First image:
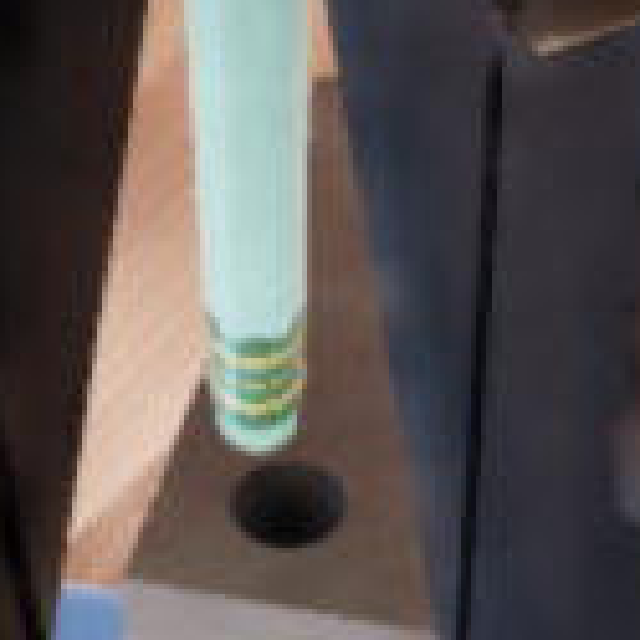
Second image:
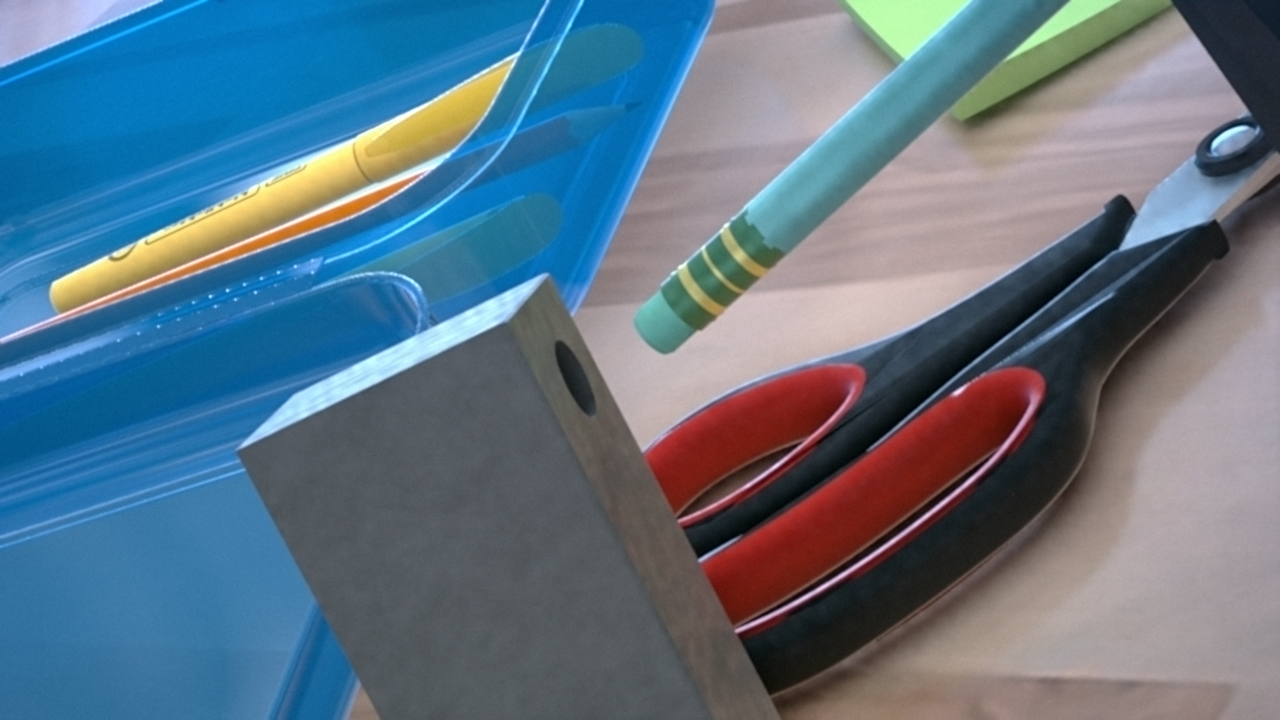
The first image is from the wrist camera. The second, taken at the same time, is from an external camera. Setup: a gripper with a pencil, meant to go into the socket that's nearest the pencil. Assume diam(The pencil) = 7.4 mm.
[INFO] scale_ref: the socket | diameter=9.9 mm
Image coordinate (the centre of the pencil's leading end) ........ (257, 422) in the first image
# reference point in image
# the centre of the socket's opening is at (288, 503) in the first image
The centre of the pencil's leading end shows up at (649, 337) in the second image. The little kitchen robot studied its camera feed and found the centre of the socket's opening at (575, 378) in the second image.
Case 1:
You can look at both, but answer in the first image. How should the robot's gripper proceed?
Swing the pencil's rear end 17° further from the camera, pivoting on its leading end. Move the pencil 2 mm to the right. Then push it straight in.
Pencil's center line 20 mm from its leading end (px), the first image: (254, 293)
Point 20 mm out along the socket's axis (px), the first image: (288, 328)
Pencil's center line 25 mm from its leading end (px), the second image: (803, 197)
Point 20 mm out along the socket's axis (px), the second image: (728, 306)
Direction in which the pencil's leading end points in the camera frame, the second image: [-0.70, 0.63, 0.34]
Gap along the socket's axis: 9 mm
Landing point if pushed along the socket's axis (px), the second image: (578, 371)
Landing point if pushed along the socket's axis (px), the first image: (258, 501)
